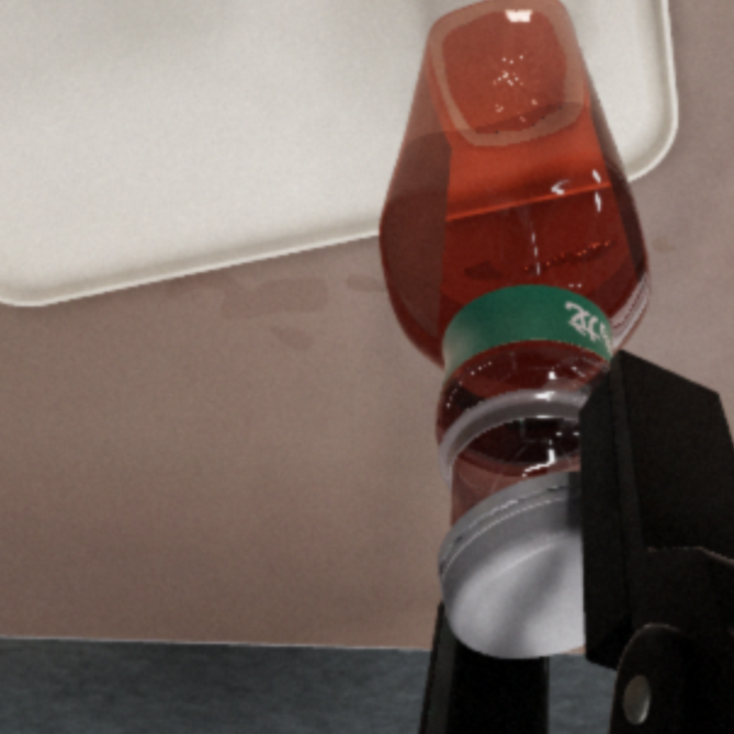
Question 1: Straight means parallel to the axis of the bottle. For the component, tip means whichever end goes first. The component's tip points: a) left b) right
a
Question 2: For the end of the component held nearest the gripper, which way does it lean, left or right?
right
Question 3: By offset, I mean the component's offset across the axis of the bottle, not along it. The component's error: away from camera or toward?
Toward the camera.
